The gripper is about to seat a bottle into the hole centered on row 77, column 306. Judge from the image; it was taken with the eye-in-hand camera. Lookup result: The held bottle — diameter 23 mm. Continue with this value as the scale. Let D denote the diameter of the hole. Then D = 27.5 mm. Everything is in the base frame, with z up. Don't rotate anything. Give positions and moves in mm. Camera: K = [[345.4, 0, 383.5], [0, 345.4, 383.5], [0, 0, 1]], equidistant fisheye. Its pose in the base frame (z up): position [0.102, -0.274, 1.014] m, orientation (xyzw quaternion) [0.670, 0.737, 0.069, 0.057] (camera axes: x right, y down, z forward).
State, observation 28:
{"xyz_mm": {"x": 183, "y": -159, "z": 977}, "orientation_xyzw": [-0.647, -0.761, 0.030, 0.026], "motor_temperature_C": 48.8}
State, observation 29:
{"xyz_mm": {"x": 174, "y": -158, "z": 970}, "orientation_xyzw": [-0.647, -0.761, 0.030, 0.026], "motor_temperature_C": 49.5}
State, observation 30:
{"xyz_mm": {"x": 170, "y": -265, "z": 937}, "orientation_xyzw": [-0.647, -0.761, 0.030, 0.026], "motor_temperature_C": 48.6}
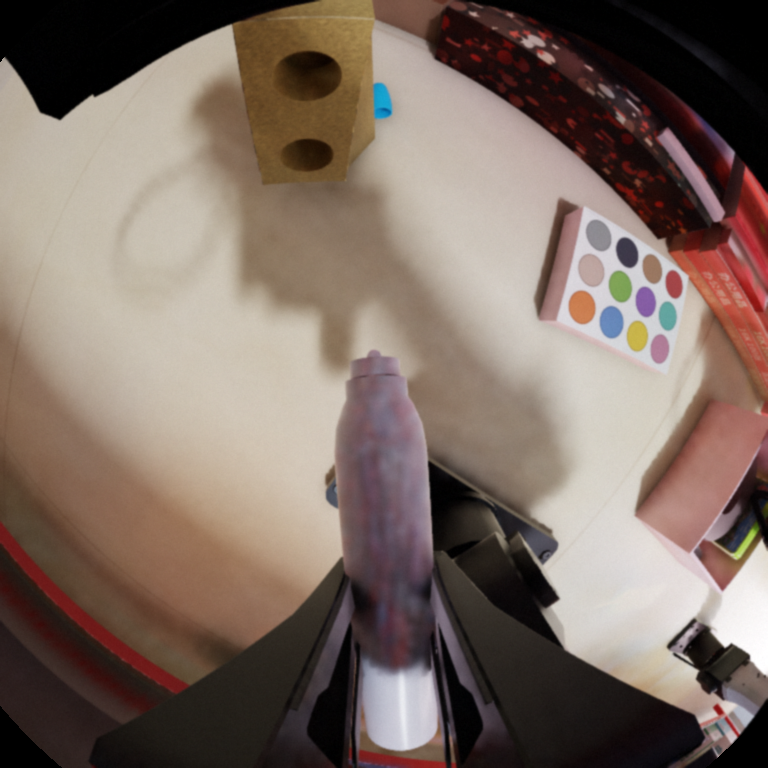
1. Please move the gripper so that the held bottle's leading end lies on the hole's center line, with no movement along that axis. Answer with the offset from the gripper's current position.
{"x": 4, "y": -18, "z": -1}

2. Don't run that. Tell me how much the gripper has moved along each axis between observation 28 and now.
{"x": -13, "y": -106, "z": -40}

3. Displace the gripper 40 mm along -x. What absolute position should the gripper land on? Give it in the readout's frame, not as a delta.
{"x": 130, "y": -265, "z": 937}
